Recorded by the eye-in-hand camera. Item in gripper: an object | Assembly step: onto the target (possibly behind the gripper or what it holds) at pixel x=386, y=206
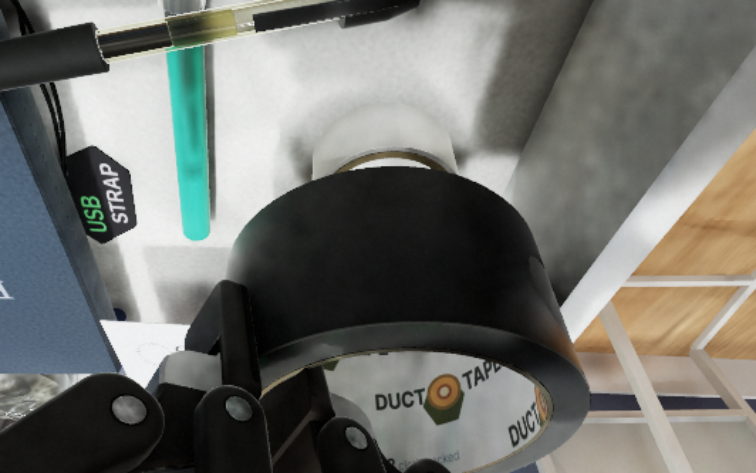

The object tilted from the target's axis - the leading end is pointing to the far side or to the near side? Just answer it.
Far side

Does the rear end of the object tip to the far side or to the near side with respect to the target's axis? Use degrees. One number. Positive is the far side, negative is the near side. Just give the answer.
-1.7

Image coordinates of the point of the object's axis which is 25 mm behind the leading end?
(385, 352)

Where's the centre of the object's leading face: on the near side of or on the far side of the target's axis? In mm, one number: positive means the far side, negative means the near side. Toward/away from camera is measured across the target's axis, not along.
14.2

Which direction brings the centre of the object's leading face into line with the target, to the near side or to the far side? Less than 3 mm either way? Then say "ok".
Near side

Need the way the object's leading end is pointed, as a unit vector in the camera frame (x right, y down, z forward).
[-0.01, -0.76, 0.65]

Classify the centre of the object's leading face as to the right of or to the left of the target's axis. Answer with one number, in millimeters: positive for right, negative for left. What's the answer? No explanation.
-4.8

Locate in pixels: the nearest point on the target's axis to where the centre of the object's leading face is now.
(392, 254)

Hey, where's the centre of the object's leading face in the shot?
(379, 284)

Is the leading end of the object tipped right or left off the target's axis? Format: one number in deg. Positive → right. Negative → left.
-0.1

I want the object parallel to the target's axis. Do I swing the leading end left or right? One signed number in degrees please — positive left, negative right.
-0.1

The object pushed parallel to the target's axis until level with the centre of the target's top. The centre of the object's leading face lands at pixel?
(375, 237)
